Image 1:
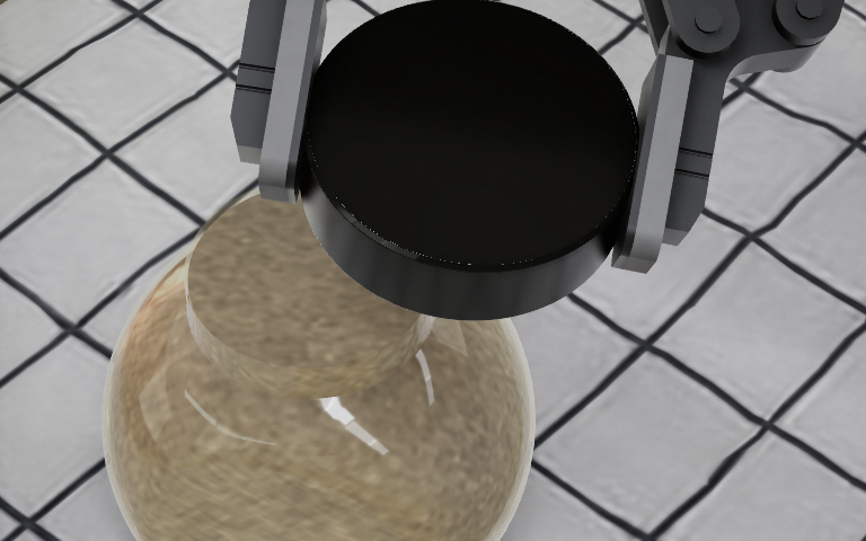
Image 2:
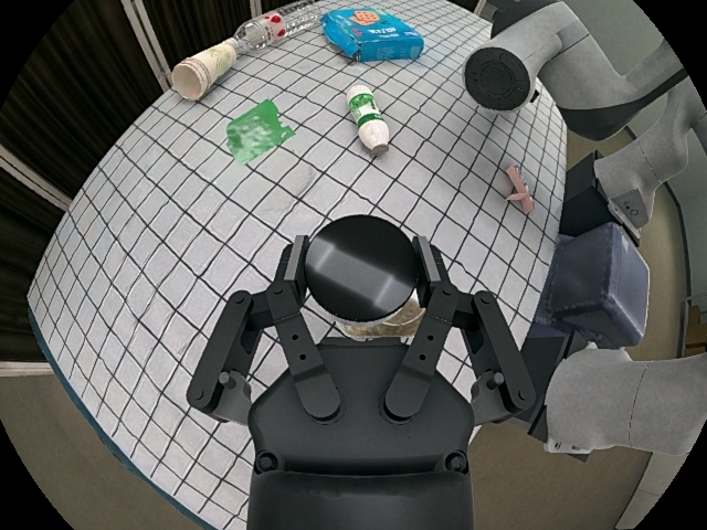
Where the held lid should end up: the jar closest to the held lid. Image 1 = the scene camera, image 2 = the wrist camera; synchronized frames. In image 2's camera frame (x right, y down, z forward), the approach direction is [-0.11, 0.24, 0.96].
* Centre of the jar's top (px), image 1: [310, 268]
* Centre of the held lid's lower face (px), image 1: [463, 181]
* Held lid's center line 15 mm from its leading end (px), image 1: [471, 135]
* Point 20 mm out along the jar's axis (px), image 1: [306, 202]
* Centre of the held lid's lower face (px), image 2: [360, 274]
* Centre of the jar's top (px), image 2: [397, 289]
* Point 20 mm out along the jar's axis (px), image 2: [405, 284]
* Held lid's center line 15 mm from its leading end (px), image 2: [361, 265]
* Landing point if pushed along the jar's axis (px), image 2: [354, 284]
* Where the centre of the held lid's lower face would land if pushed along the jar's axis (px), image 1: [461, 296]
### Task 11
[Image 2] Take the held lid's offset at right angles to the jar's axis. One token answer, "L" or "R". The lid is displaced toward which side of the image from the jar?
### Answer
L
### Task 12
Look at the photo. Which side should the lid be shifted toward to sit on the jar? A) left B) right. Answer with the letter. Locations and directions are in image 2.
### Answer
B
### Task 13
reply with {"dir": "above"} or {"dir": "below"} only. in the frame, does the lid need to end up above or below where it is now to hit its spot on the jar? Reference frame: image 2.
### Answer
{"dir": "below"}
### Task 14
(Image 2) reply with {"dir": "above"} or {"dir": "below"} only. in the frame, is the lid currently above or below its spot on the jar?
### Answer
{"dir": "above"}
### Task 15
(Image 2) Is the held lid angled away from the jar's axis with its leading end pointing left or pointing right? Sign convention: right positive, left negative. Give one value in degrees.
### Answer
+6
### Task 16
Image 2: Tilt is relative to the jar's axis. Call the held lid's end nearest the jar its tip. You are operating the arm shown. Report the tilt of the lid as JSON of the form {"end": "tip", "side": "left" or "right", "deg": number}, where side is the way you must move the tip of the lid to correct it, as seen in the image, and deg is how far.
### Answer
{"end": "tip", "side": "left", "deg": 6}
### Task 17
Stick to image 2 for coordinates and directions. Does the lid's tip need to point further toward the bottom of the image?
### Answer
No
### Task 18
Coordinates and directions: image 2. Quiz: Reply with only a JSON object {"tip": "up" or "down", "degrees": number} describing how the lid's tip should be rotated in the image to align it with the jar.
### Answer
{"tip": "up", "degrees": 8}
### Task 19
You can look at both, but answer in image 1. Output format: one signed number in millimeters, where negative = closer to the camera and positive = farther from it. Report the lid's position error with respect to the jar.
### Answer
-8.6
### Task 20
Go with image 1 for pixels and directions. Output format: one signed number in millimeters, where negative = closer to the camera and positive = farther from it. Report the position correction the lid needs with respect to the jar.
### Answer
8.6
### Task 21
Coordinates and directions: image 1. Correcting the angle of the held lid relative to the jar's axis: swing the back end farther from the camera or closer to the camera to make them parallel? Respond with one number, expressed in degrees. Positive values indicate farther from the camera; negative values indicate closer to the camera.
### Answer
+9
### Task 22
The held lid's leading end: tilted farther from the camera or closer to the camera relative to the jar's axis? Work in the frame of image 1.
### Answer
Farther
